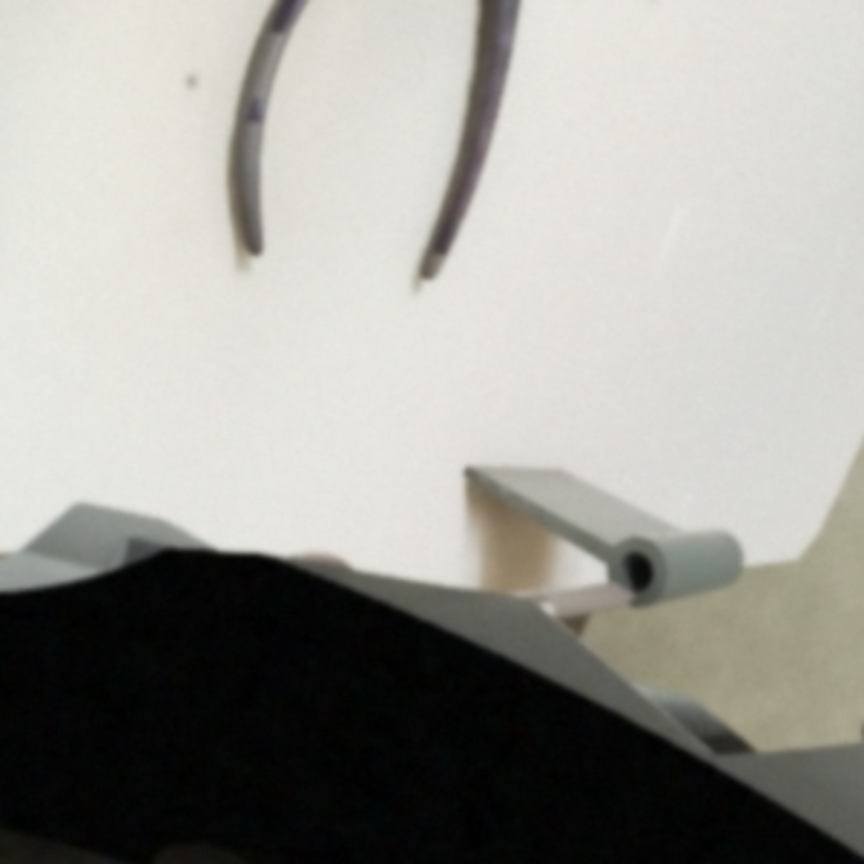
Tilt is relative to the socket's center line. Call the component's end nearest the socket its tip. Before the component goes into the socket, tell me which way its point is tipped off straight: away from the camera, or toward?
Away
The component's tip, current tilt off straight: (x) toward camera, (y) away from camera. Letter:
y
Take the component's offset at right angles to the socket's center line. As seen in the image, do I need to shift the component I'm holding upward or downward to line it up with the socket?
upward
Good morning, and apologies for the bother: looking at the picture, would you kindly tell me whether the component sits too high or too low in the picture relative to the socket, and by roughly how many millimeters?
Too low, by 5.6 mm
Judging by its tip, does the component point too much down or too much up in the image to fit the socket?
down
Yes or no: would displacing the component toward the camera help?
Yes
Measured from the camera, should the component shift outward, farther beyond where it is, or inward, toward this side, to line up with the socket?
Inward
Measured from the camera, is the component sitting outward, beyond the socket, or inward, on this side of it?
Outward
